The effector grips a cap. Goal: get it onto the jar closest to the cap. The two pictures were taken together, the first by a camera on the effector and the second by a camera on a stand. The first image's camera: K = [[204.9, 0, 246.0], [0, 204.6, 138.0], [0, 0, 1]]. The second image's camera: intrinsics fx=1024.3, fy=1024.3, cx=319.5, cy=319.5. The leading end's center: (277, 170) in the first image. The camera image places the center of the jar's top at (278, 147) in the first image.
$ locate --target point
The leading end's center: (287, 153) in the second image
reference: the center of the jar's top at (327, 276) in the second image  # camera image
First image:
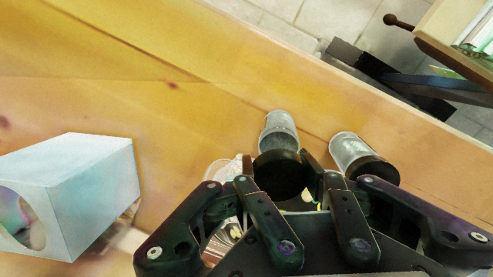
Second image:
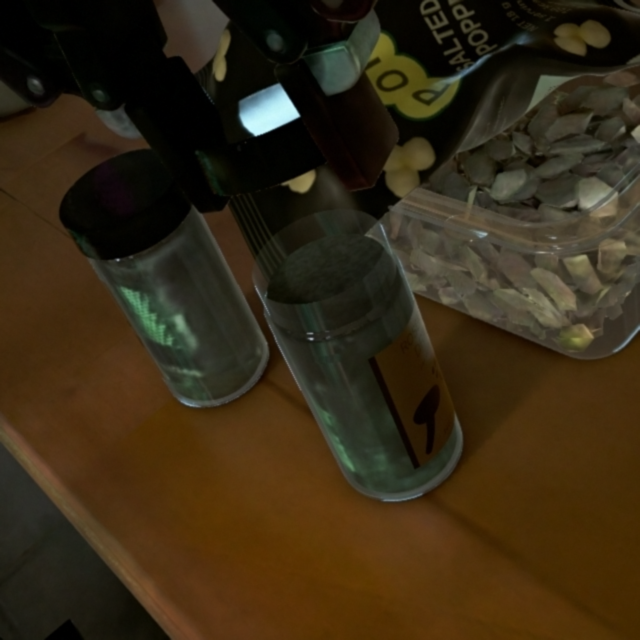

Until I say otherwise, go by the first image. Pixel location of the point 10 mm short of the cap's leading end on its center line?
(279, 179)
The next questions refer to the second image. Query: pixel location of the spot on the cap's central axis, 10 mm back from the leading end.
(272, 118)
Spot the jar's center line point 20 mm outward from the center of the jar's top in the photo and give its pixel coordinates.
(304, 223)
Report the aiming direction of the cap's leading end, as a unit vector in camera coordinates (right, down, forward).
[0.37, 0.82, 0.43]
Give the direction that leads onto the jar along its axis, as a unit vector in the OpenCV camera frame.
[0.31, 0.70, 0.65]
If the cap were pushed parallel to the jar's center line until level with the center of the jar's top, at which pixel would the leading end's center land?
(335, 268)
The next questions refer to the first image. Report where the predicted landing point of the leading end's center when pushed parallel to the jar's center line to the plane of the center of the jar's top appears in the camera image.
(277, 150)
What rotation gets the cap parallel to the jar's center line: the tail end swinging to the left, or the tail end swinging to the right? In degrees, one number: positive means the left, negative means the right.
9
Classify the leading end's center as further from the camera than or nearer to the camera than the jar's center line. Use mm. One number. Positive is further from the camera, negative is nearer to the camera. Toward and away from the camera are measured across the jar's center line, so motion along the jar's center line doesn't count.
3.4
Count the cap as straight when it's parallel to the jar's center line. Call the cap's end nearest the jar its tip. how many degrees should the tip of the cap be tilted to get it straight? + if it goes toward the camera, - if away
-12°
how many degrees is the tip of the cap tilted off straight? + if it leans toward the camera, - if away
+12°
